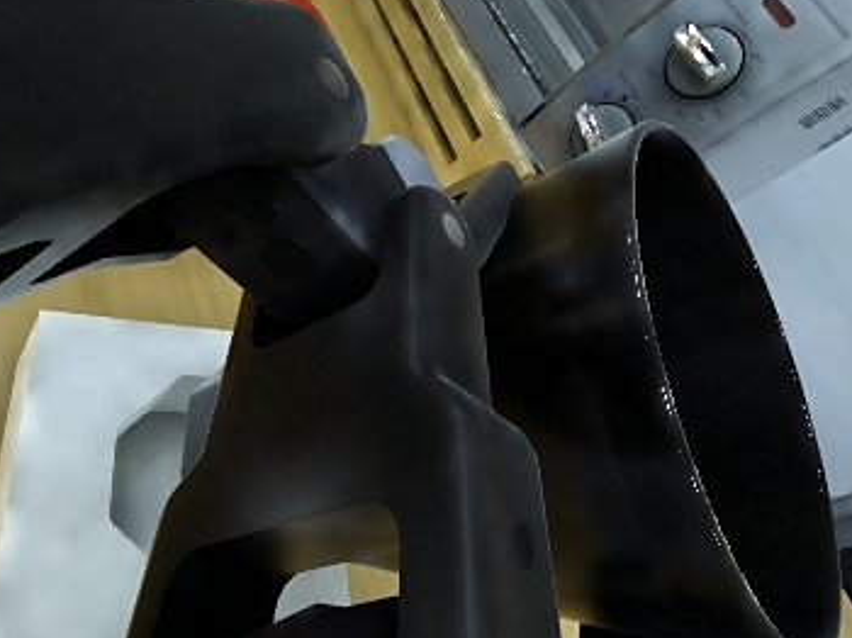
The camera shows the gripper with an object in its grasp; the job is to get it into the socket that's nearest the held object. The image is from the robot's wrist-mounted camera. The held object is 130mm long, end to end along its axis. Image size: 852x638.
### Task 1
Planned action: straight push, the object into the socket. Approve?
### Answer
Not yet. Swing the object's back end 10° left and 10° up in the image, pivoting on its leading end. Move the object 7.2 mm left and 6.2 mm down in the image. Then push it straight in.
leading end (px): (266, 438)
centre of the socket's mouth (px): (219, 467)
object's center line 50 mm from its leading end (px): (383, 418)
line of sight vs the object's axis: 32°
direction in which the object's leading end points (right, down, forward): [-0.74, 0.29, 0.61]
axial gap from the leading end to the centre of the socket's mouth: 13.8 mm
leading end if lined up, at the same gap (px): (238, 453)
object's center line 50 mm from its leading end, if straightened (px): (358, 373)
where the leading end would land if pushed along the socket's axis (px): (246, 452)
